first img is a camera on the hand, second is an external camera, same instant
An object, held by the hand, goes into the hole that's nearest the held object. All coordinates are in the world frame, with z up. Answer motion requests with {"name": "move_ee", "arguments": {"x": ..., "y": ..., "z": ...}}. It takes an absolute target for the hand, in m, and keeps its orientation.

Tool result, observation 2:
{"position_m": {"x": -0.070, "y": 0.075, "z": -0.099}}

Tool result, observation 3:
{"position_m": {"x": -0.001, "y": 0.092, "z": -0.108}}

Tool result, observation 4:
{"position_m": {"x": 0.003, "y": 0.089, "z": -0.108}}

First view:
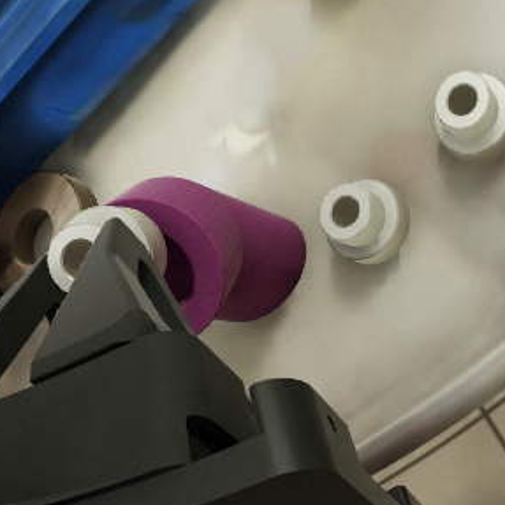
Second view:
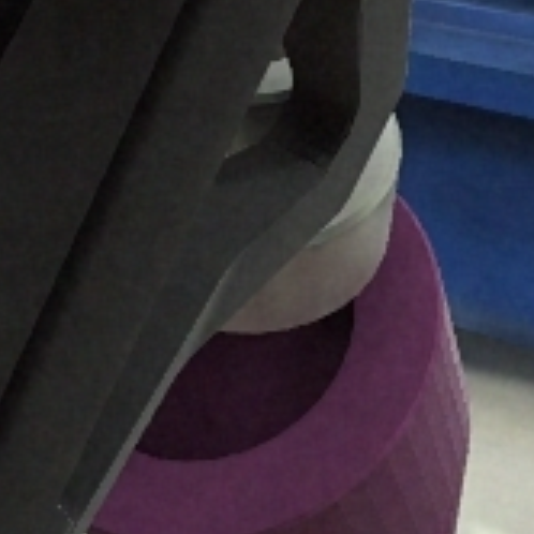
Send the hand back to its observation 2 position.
{"name": "move_ee", "arguments": {"x": -0.070, "y": 0.075, "z": -0.099}}
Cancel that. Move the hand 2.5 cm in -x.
{"name": "move_ee", "arguments": {"x": -0.022, "y": 0.089, "z": -0.108}}
